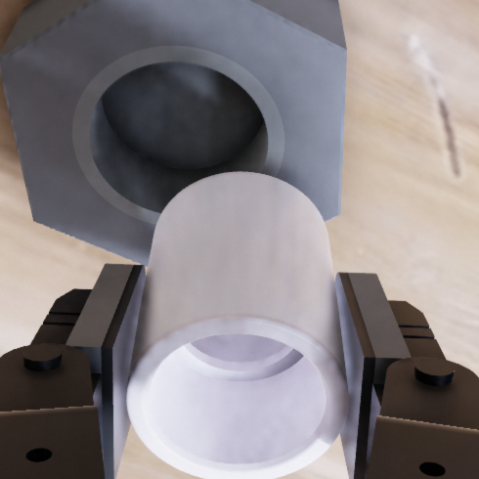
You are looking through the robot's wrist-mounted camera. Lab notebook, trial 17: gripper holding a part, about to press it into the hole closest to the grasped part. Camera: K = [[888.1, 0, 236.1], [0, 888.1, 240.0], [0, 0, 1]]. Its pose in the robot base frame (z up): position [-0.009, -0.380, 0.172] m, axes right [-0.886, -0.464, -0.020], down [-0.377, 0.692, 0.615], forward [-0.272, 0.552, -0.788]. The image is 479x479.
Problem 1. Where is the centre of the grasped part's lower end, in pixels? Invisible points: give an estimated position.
(241, 247)
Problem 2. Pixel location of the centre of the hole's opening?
(178, 143)
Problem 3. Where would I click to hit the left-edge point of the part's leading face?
(153, 240)
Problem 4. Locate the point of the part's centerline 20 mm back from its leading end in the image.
(239, 311)
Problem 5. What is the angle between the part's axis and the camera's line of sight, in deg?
33
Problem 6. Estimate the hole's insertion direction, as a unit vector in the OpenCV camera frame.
[0.02, -0.62, 0.79]
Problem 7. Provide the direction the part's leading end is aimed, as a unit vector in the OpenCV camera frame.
[0.02, -0.54, 0.84]
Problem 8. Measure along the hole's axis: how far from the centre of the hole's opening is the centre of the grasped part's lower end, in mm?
14.0 mm
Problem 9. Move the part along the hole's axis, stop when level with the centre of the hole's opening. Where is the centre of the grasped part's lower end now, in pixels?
(242, 205)
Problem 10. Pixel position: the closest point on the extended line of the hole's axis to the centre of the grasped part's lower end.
(173, 184)
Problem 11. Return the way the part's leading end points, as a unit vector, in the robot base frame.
[-0.04, 0.08, -1.00]
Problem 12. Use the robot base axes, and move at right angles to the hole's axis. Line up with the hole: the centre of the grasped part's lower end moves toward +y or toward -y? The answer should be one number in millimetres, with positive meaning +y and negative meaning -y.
-7.2
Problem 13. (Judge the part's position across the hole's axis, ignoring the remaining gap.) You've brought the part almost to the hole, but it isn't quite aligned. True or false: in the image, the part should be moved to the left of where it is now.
True
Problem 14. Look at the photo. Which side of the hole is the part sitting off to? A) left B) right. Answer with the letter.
B
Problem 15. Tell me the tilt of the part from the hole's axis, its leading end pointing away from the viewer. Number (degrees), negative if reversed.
+5
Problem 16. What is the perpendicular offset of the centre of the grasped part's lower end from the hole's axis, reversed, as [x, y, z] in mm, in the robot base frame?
[17.8, -7.2, 0.0]
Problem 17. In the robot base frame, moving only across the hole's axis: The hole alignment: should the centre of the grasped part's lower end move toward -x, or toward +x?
+x
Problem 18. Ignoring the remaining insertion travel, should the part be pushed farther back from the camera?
No.
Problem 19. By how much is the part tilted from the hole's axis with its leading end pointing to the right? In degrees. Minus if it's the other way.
0
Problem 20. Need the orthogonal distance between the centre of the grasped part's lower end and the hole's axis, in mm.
19.2
